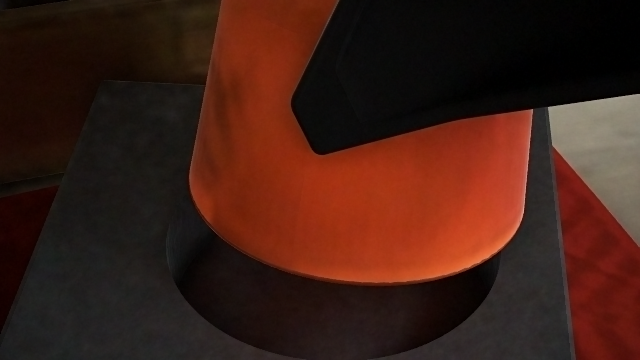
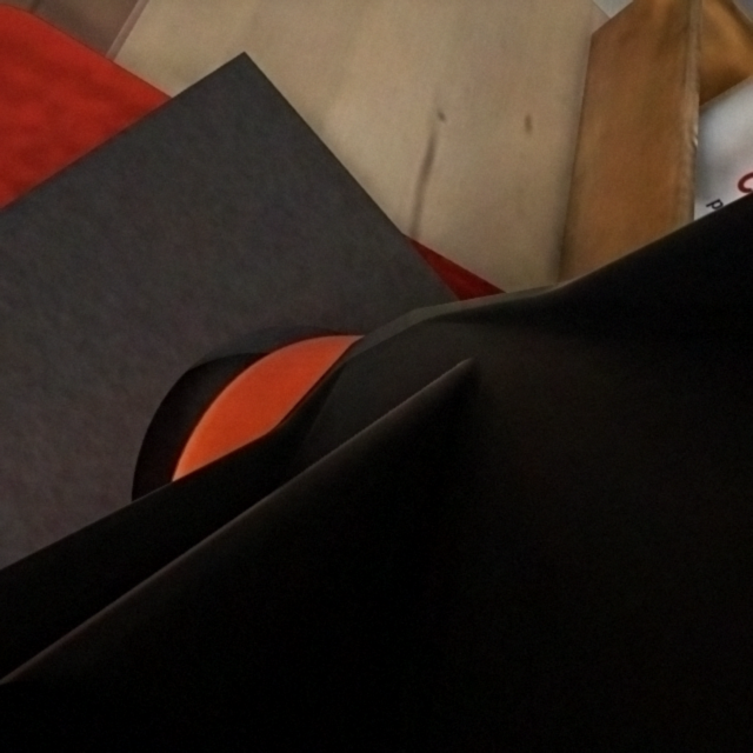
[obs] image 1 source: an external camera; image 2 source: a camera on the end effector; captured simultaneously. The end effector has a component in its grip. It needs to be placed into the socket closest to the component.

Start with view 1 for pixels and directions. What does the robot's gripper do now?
Swing the component's back end 3.2 deg to the left and 6.0 deg toward the viewer, pivoting on its leading end. Move the component 4.9 mm to the left and 4.6 mm toward the viewer. Then push it straight in.
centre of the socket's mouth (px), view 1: (333, 236)
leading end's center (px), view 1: (356, 183)
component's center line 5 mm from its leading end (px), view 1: (358, 164)
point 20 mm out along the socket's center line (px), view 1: (334, 166)
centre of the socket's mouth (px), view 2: (323, 501)
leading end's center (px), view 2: (358, 531)
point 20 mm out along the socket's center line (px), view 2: (378, 490)
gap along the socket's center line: 11.8 mm
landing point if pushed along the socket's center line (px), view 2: (327, 535)
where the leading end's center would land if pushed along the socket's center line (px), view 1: (355, 224)

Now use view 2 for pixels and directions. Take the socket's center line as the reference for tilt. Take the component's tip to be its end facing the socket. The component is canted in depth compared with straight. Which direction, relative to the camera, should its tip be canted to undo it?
Away from the camera
